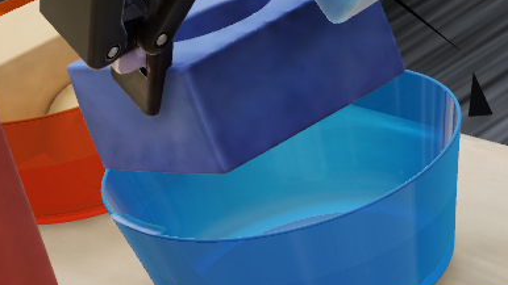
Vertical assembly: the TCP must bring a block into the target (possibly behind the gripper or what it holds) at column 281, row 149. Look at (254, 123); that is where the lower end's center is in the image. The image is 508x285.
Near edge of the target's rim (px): (302, 228)
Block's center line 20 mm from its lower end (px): (232, 66)
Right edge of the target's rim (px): (455, 103)
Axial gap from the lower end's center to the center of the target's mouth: 11.6 mm
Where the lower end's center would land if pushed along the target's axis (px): (263, 154)
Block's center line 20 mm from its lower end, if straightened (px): (240, 68)
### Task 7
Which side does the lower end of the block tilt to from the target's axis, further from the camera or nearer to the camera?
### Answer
Nearer
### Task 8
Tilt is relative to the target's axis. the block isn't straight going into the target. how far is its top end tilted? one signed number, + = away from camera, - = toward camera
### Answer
+11°
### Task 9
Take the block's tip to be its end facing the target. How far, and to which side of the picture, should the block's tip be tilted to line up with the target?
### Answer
7° to the left
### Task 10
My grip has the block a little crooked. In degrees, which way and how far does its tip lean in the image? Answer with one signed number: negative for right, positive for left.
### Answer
-7°
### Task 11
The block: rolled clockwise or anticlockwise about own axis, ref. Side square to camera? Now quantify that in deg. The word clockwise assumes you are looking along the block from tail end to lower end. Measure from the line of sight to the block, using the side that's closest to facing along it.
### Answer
28° anticlockwise
